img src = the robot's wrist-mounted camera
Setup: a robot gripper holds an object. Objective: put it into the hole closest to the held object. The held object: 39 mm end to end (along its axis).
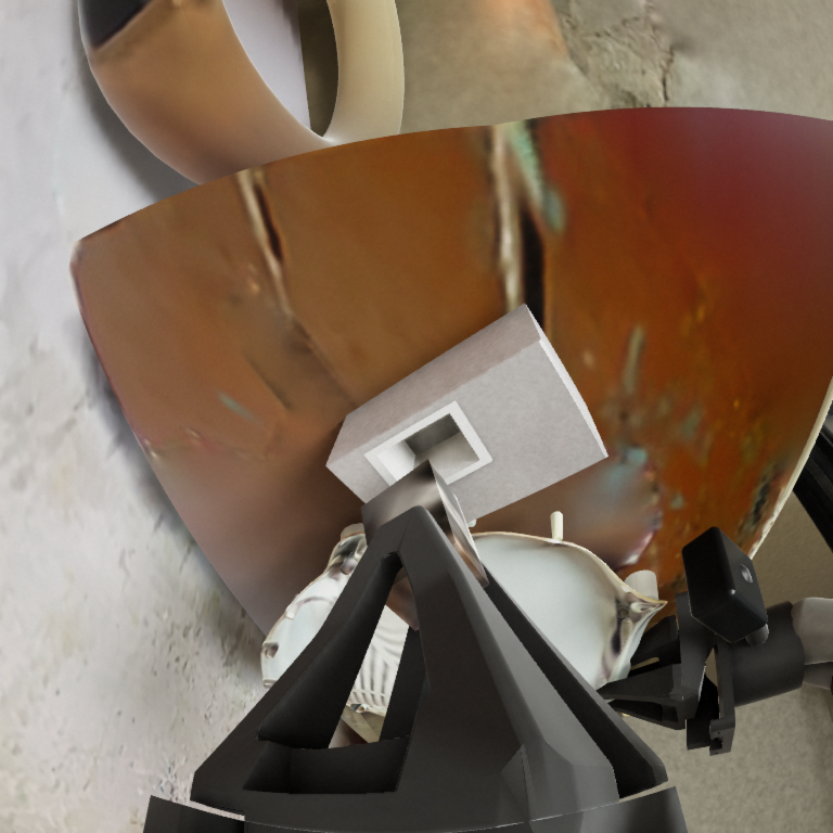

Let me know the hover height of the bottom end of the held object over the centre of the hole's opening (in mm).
17 mm
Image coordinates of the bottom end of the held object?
(409, 502)
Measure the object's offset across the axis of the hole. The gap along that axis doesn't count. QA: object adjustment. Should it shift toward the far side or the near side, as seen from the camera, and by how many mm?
Near side, 5 mm
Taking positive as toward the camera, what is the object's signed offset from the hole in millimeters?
-5 mm
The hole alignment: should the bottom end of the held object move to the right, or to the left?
Right
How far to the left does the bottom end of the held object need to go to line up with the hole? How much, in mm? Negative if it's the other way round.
-4
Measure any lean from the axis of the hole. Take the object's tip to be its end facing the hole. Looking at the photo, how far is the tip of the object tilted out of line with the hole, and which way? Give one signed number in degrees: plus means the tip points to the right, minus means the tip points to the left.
-11°
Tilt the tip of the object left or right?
Right
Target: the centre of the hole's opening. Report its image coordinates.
(428, 458)
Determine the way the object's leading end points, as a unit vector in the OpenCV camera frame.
[-0.11, -0.39, 0.91]
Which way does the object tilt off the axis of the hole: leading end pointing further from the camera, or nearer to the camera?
Further
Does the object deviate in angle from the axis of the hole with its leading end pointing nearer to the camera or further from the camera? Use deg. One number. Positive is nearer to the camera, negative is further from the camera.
-11
